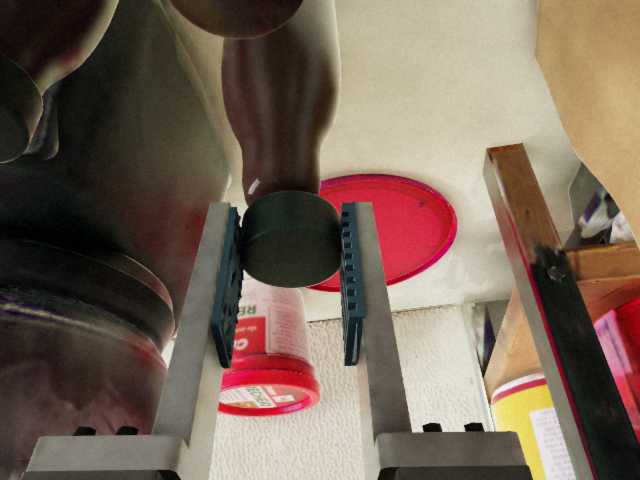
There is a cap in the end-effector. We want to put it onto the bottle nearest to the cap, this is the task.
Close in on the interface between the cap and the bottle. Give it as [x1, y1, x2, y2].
[240, 120, 410, 290]
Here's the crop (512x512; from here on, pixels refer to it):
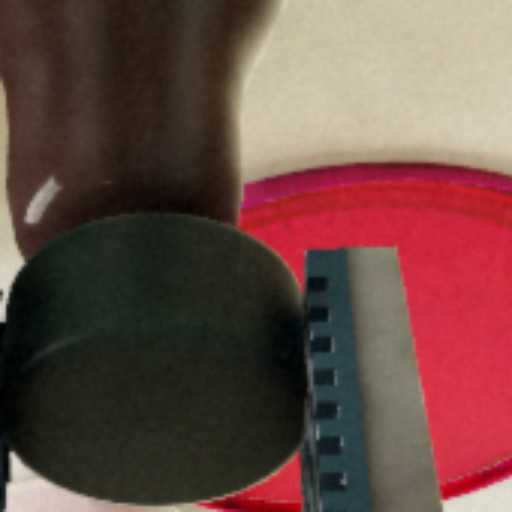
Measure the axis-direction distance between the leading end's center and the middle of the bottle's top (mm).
10.6
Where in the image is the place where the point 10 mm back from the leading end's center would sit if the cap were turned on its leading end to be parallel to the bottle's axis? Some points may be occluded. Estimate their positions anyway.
[157, 392]
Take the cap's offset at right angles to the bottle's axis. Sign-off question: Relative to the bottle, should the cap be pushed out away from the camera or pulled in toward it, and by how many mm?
Out away from the camera, 3.5 mm
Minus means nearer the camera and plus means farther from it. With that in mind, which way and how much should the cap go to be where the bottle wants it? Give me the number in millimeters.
+3.5 mm
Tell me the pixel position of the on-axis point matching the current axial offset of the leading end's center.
[126, 331]
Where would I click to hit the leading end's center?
[156, 312]
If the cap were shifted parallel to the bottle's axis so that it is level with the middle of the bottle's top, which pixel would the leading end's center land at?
[155, 233]
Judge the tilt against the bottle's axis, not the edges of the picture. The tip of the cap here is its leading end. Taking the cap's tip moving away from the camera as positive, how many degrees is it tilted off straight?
4°
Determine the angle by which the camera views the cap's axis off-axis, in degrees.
50
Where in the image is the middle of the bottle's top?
[126, 253]
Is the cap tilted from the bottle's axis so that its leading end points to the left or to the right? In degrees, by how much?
0°
